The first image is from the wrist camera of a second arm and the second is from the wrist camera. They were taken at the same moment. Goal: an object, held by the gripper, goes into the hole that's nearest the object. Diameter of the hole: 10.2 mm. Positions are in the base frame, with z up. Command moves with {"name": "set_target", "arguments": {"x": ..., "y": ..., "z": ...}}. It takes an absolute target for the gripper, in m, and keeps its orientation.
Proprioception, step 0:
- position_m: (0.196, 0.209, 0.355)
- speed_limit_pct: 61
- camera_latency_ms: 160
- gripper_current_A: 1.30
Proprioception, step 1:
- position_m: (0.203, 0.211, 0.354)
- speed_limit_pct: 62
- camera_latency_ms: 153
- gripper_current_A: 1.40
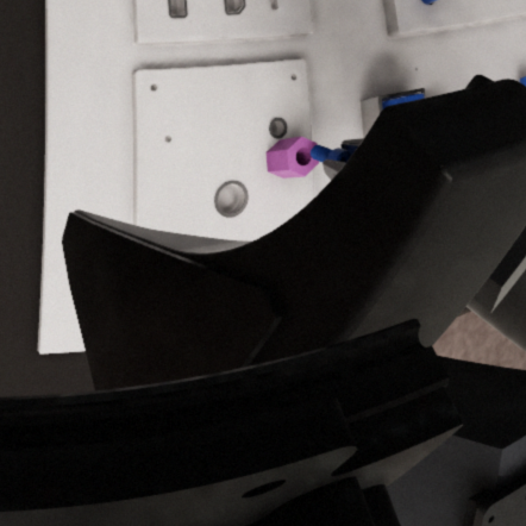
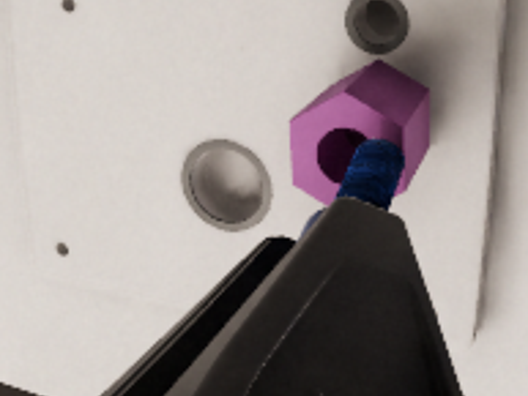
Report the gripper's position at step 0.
(0.196, 0.209, 0.355)
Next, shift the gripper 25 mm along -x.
{"name": "set_target", "arguments": {"x": 0.178, "y": 0.211, "z": 0.354}}
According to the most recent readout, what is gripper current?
1.40 A
